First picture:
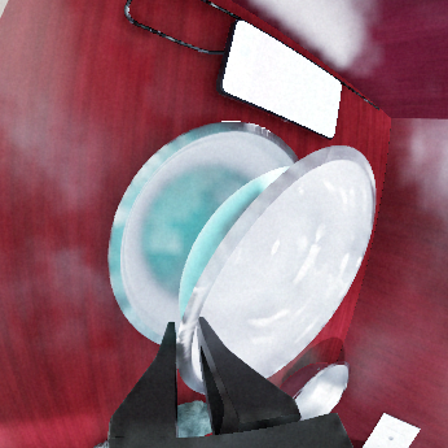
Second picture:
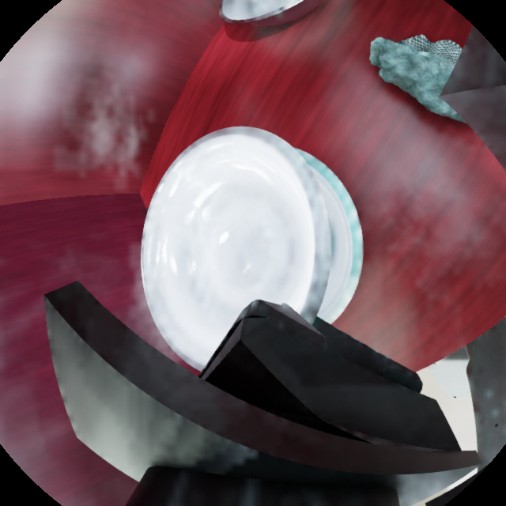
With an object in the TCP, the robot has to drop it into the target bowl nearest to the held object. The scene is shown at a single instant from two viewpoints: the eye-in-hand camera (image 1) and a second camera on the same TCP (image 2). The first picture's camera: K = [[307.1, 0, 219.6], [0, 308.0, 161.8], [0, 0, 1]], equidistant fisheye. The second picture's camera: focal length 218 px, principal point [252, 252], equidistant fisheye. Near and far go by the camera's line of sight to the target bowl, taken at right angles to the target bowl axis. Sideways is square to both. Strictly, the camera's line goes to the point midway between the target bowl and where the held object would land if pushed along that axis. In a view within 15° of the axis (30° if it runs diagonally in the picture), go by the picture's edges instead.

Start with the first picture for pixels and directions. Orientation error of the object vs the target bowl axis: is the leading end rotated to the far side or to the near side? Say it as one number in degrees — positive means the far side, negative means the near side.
-10.6
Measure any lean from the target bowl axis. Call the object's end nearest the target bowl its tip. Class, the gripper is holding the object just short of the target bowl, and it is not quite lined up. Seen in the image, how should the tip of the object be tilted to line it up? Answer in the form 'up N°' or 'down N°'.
down 6.3°
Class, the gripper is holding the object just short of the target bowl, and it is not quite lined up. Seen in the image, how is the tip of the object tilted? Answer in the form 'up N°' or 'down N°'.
up 6.3°
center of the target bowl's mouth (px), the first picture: [233, 247]
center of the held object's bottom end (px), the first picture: [251, 254]
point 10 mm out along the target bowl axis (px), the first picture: [241, 252]
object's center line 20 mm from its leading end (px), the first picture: [272, 268]
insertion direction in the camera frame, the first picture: [-0.54, -0.09, 0.83]
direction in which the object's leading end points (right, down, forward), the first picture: [-0.61, -0.27, 0.75]
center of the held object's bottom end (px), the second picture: [240, 252]
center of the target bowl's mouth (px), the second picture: [256, 247]
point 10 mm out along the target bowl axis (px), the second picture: [250, 249]
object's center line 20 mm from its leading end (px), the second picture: [224, 251]
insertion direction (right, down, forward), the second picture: [0.60, -0.16, 0.78]
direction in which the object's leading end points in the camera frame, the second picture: [0.58, 0.05, 0.82]
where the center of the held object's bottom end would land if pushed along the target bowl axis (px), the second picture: [255, 248]
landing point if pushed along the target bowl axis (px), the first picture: [234, 245]
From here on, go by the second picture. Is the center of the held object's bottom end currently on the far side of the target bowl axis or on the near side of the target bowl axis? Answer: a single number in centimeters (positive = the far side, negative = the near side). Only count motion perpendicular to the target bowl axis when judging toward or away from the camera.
+0.18
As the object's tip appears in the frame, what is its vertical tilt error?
Tip tilted down
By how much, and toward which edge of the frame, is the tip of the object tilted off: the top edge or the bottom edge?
11.4° toward the bottom edge
